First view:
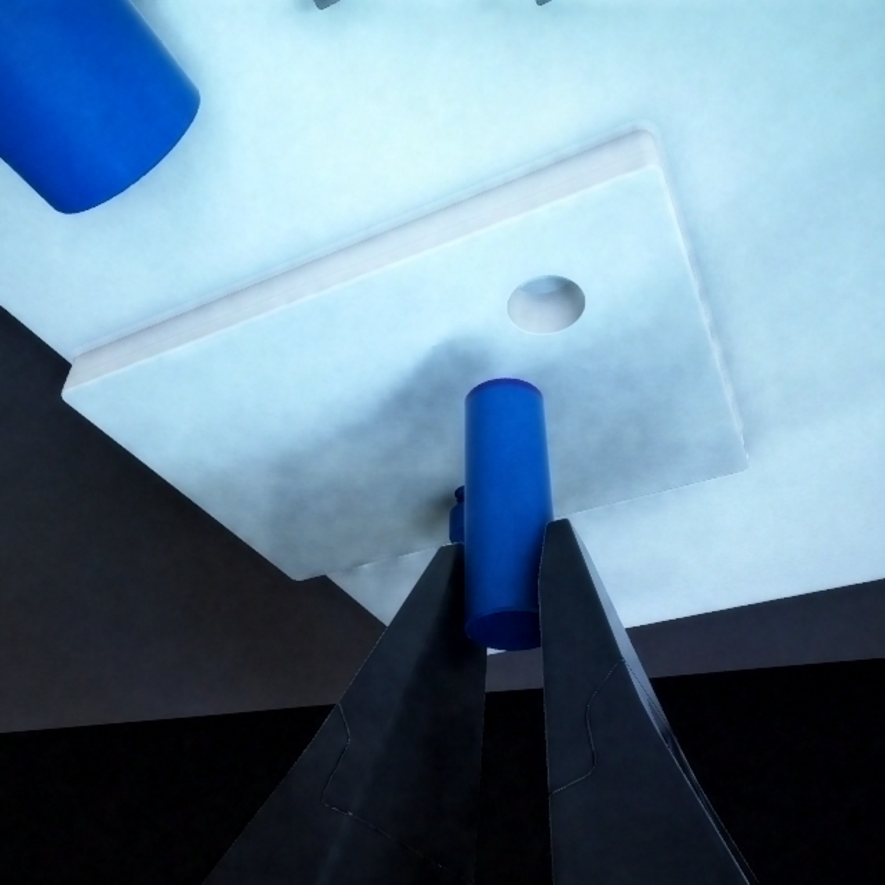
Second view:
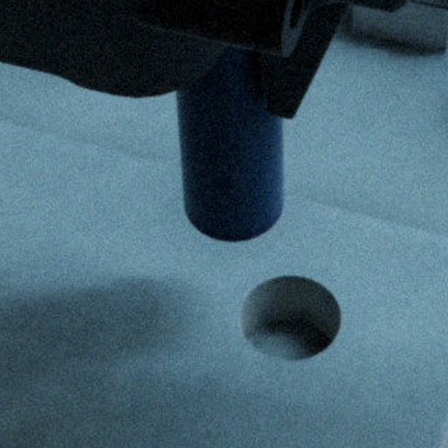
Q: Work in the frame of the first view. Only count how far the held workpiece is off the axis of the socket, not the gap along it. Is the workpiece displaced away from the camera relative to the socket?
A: Yes
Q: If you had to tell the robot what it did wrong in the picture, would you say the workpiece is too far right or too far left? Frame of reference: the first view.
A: I'd say it's too far left.
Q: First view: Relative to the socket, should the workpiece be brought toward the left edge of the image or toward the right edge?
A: It should be brought toward the right edge.
